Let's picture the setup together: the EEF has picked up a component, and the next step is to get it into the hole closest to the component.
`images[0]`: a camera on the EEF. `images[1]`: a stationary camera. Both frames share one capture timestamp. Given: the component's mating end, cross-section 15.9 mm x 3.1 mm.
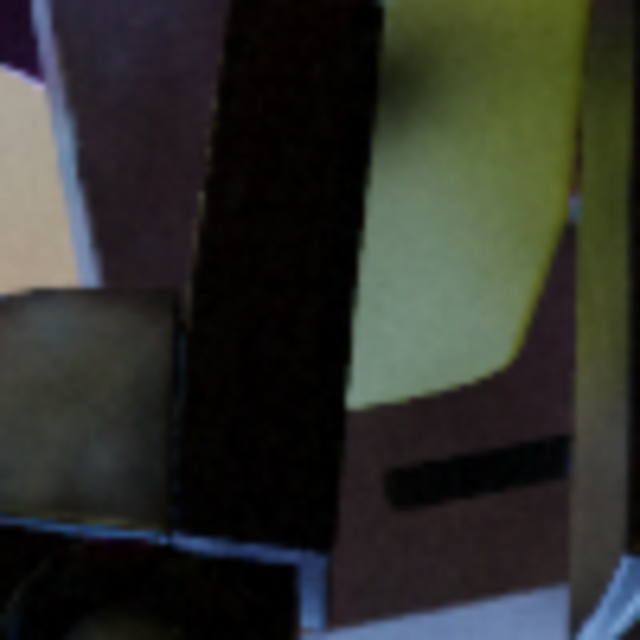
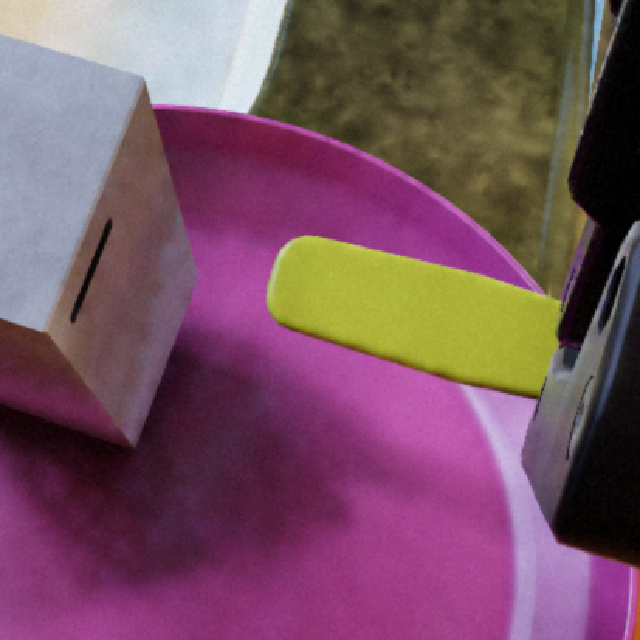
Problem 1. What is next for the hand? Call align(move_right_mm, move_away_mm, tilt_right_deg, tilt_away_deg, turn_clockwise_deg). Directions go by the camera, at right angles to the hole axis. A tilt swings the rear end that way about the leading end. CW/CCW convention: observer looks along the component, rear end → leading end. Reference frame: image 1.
align(7.2, 3.5, 1, 1, 2)
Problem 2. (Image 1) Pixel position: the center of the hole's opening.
(486, 472)
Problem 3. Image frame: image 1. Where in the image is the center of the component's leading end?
(412, 380)
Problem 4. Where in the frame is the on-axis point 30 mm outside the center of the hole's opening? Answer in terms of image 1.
(533, 342)
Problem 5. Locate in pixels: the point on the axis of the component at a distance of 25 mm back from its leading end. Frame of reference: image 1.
(435, 250)
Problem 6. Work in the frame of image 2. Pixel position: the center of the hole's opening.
(91, 270)
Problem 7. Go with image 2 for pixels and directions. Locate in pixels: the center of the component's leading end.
(271, 273)
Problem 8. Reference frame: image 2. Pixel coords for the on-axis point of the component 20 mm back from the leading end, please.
(404, 311)
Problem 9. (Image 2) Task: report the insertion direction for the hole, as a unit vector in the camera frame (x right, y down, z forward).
[-0.94, -0.31, 0.16]
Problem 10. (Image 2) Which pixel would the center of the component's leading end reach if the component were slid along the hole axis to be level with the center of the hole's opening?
(111, 222)
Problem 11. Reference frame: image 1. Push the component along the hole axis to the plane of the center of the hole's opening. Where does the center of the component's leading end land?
(387, 485)
